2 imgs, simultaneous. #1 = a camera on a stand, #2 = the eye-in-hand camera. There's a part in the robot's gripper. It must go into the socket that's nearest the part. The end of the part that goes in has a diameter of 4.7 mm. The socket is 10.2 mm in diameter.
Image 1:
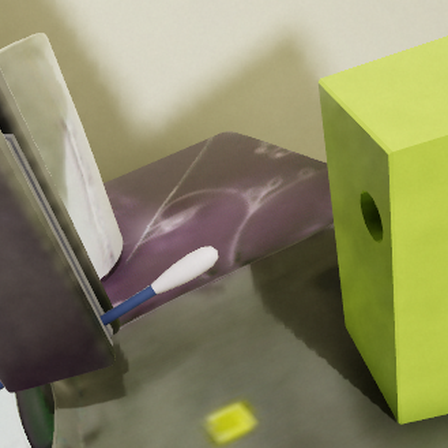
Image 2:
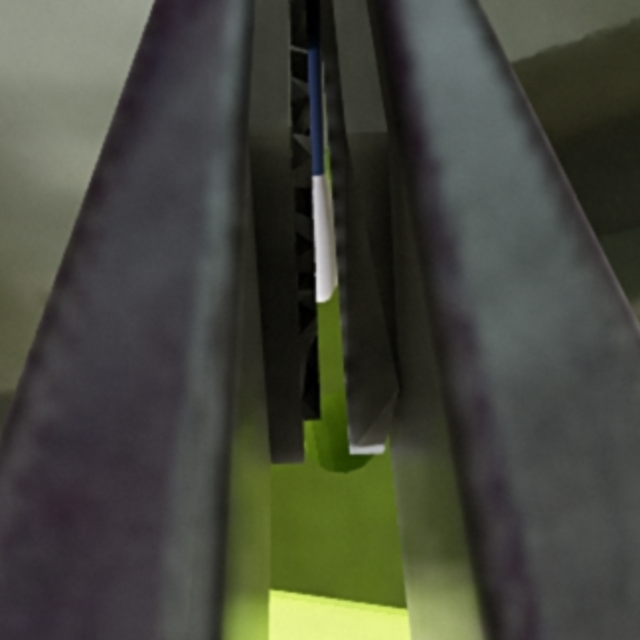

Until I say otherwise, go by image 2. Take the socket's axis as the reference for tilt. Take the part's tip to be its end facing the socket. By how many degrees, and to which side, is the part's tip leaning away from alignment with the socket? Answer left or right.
7 degrees, left
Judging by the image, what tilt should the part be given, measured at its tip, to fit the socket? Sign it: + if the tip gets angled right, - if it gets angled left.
7°
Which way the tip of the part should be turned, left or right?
It should be turned to the right.
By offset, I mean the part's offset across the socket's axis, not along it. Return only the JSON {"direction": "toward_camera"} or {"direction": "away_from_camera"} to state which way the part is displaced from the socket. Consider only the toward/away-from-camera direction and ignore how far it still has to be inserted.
{"direction": "toward_camera"}
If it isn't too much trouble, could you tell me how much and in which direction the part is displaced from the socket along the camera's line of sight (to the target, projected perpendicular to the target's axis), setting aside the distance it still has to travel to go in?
2.2 mm toward the camera
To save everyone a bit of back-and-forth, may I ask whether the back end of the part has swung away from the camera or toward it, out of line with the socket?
Away
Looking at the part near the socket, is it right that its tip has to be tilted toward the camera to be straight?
No
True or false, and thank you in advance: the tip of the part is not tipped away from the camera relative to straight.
True
